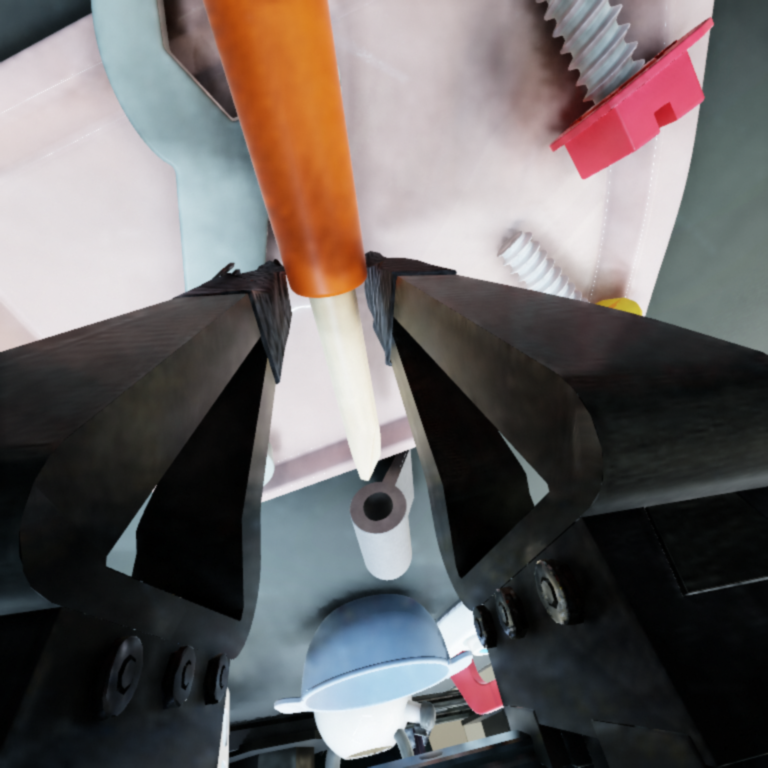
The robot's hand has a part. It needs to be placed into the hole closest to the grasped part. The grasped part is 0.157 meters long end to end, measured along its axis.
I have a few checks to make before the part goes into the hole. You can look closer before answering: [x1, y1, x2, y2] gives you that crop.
[300, 350, 500, 550]
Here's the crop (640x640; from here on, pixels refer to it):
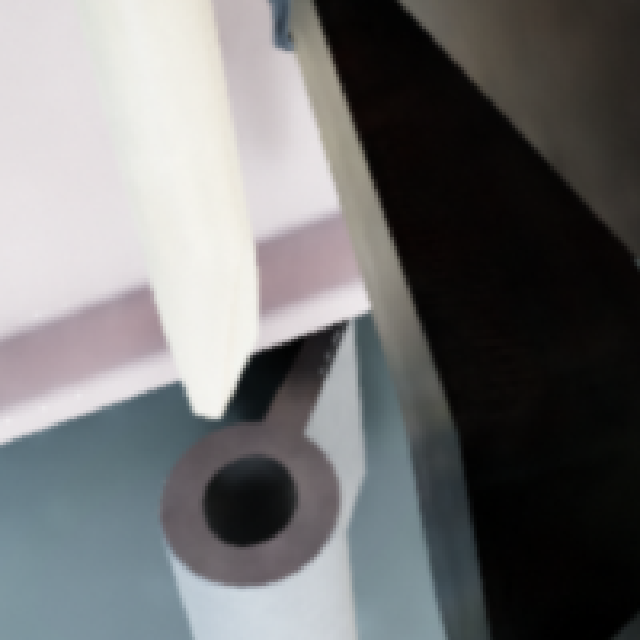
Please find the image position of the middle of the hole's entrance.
(249, 499)
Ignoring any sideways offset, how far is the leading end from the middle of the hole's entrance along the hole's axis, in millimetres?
23.8 mm
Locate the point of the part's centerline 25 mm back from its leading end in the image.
(196, 239)
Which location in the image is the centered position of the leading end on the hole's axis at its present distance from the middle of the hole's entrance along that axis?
(228, 394)
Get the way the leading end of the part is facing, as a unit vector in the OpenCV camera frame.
[0.11, 0.77, 0.63]
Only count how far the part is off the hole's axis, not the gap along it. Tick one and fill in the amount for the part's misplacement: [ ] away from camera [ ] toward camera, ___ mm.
Away from camera, 2.7 mm
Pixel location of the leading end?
(227, 376)
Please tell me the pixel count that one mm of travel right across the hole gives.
7.3
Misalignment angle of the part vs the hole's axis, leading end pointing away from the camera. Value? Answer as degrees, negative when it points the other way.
1
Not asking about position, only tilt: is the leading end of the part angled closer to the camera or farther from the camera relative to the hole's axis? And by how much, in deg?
1° farther
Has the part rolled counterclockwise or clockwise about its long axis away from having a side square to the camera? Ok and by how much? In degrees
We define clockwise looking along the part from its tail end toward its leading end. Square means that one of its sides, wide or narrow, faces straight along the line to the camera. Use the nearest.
33° clockwise
